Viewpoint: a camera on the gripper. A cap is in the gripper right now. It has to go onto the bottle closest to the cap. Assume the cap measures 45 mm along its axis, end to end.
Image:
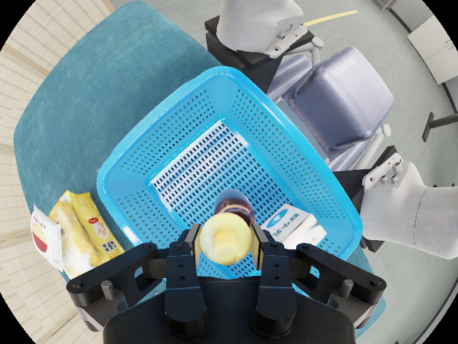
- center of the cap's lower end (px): (225, 236)
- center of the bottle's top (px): (235, 227)
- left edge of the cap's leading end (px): (201, 237)
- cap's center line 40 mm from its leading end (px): (226, 253)
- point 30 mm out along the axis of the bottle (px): (237, 238)
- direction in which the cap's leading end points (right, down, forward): [-0.04, 0.08, 1.00]
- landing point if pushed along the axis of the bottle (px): (225, 228)
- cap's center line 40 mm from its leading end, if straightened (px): (225, 256)
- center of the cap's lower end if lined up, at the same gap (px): (237, 235)
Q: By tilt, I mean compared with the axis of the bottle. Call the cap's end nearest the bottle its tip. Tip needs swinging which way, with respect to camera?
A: Toward the camera.
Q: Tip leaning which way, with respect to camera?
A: Away from the camera.
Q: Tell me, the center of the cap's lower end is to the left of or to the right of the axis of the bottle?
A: left
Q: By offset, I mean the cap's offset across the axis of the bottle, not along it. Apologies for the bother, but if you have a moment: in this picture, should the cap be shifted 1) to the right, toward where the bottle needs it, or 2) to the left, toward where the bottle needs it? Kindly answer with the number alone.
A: 1
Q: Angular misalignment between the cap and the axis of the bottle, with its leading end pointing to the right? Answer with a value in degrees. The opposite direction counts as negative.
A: -1
